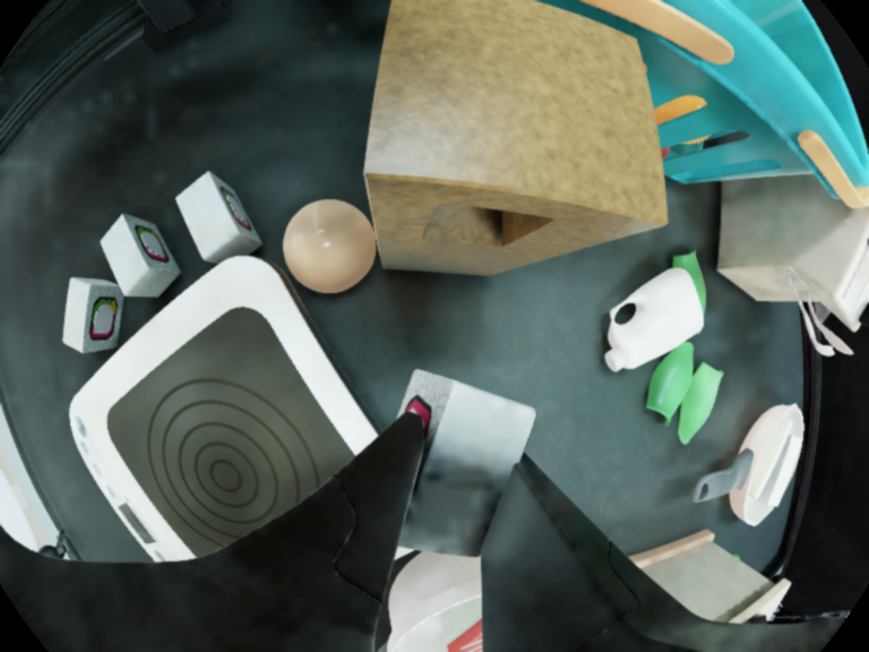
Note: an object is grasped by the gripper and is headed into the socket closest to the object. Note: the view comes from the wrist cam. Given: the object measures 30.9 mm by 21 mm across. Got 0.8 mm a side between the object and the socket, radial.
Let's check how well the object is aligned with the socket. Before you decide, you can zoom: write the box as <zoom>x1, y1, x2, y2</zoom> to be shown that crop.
<zoom>140, 80, 670, 610</zoom>
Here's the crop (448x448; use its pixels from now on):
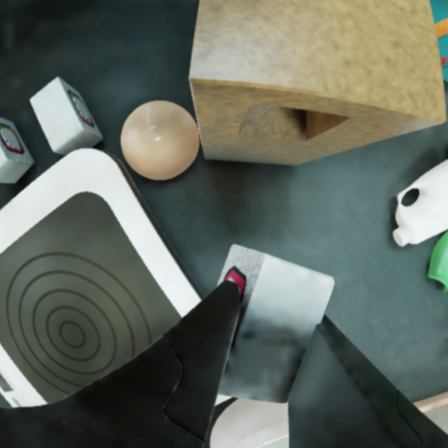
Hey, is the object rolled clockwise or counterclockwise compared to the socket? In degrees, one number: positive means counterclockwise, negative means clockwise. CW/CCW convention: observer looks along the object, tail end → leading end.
-9
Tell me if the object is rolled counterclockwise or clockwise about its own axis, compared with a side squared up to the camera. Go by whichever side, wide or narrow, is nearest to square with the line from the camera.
clockwise
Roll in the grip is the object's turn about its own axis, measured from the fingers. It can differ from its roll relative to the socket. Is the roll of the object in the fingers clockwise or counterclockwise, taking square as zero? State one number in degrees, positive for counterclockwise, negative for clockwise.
-10
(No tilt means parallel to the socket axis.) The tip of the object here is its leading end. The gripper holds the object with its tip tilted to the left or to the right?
The tip is tilted to the right.
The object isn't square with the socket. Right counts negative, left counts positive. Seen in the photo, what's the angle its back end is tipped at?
15°
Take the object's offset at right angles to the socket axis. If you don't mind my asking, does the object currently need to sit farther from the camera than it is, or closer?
closer
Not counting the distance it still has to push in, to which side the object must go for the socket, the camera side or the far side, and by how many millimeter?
To the camera side, 5 mm.
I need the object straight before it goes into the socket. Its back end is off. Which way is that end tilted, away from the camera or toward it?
Toward the camera.
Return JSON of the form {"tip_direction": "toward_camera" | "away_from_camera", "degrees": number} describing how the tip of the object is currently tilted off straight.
{"tip_direction": "away_from_camera", "degrees": 13}
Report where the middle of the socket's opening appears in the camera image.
(285, 126)
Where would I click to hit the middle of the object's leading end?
(278, 259)
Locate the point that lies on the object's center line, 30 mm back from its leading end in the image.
(242, 356)
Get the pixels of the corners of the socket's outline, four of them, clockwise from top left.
(250, 103), (353, 117), (307, 140), (236, 134)
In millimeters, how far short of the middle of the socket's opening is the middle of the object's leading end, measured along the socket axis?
36 mm
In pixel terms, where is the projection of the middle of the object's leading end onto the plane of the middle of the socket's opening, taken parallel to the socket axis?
(286, 130)
